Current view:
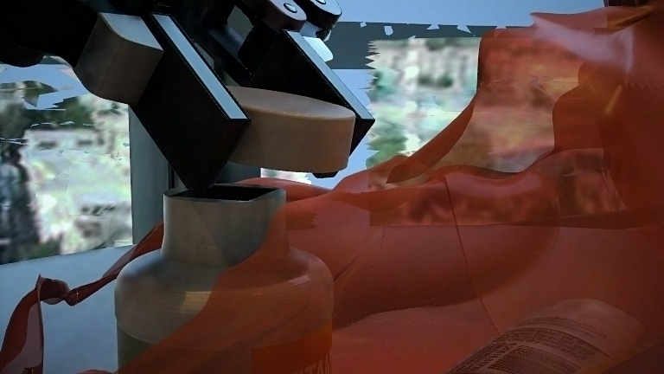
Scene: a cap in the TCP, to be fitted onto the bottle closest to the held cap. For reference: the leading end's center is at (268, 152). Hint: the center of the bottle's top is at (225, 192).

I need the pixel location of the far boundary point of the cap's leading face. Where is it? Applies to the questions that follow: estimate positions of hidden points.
(267, 138)

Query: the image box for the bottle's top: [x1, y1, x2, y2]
[164, 183, 286, 202]

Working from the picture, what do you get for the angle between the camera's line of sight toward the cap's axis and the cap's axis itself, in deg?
79.1 degrees

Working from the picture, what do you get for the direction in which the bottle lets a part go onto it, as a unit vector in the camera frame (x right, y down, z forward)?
[-0.01, 0.99, 0.15]

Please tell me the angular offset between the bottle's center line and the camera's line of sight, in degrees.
81.0 degrees

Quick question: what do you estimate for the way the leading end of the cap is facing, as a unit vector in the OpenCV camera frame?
[-0.16, 0.96, 0.22]

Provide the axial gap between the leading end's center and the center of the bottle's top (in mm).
11.0 mm

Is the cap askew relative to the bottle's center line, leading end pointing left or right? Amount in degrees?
left, 8.2 degrees

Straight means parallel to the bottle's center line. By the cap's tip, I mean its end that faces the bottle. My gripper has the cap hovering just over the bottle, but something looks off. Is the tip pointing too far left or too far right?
Too far left.

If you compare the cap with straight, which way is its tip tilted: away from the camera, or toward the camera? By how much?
Away from the camera, 5.1 degrees

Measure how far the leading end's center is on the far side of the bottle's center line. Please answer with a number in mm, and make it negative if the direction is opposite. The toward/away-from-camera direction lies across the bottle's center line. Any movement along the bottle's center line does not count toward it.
-7.1

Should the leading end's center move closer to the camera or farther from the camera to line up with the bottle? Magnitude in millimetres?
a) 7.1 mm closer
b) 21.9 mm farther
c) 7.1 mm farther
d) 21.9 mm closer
c
